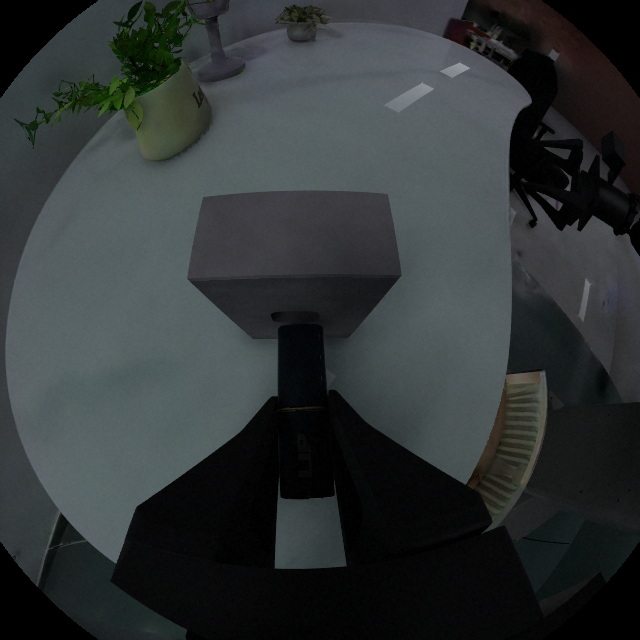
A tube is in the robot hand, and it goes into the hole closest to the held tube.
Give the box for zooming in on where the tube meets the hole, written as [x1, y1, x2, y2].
[140, 260, 410, 530]
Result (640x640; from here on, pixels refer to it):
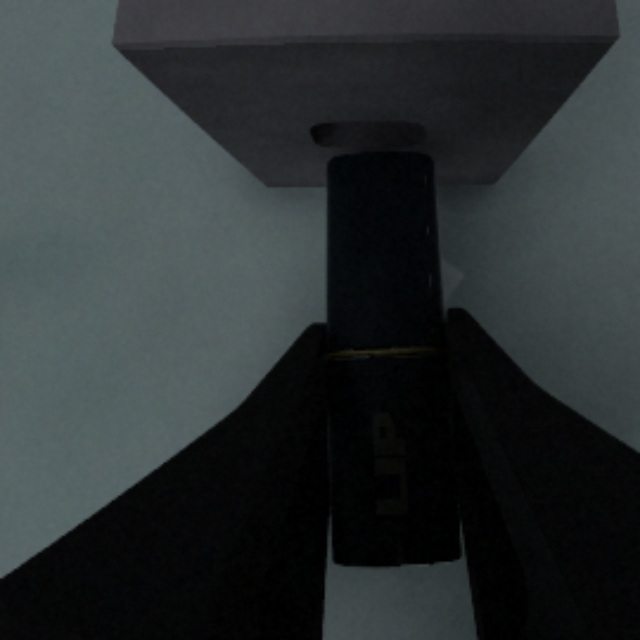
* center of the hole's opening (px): (368, 135)
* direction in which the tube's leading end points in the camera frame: [-0.06, -0.87, 0.48]
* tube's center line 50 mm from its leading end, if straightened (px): (386, 428)
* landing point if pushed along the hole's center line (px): (380, 141)

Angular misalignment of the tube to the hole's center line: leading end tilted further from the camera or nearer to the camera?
further

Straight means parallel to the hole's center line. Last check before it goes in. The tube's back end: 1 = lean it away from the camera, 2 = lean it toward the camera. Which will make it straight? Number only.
1

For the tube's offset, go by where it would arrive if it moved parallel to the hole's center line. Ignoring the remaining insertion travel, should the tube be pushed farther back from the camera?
No.

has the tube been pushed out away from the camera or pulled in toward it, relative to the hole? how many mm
pushed out away from the camera, 4.6 mm

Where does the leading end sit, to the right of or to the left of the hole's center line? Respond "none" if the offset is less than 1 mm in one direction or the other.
right
